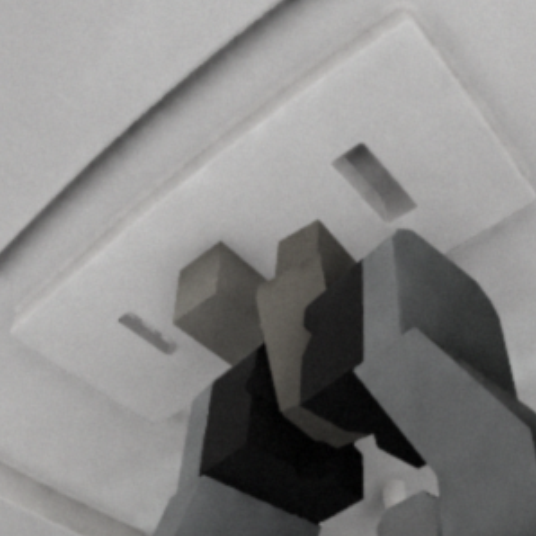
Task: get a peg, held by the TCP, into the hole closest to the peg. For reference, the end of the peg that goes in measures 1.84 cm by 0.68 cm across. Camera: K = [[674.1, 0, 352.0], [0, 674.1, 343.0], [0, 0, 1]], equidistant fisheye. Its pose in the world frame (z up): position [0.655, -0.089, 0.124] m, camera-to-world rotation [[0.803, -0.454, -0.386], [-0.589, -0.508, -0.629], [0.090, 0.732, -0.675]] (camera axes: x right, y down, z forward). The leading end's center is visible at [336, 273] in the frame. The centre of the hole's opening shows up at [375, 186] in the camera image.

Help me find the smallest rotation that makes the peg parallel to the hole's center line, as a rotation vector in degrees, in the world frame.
[3, 3, 0]
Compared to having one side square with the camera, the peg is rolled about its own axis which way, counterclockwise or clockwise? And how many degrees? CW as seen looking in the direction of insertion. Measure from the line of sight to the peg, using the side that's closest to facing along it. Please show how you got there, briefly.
Across its leading end, its midline runs from [317, 283] to [356, 262]
Square to the camera, that would run from [312, 273] to [360, 273]
So it's rolled about 34° counterclockwise
Answer: Counterclockwise, 34 deg
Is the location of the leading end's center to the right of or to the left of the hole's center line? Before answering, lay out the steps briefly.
Leading end at [336, 273], hole at [375, 186]
Gap along the axis ≈ 37.9 mm
Pushed straight in, it lands at [322, 139]
Its miss has a component of 45.1 px left
Scale that way ≈ 5.27 px/mm
Offset = 45.1 / 5.27 = 8.6 mm
Answer: Left
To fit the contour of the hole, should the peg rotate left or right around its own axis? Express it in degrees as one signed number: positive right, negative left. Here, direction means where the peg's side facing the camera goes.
-3
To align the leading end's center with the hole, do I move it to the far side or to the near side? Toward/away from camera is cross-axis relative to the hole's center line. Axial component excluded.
Far side
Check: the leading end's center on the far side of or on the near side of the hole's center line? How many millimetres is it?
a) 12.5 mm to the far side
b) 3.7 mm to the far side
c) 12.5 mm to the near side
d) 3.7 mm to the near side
c
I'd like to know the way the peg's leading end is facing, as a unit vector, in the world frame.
[0.05, -0.05, -1.00]
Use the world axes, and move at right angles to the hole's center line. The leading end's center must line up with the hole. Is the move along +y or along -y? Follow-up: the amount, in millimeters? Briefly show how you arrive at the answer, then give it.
Move right ≈ 8.6 mm, along [0.88, -0.48, 0.00]
Move to the far side ≈ 12.5 mm, along [-0.48, -0.88, 0.00]
y: 8.6 × -0.48 + 12.5 × -0.88 = -15.1 mm
Answer: -y, 15.1 mm
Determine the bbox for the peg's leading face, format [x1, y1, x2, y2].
[277, 218, 391, 320]
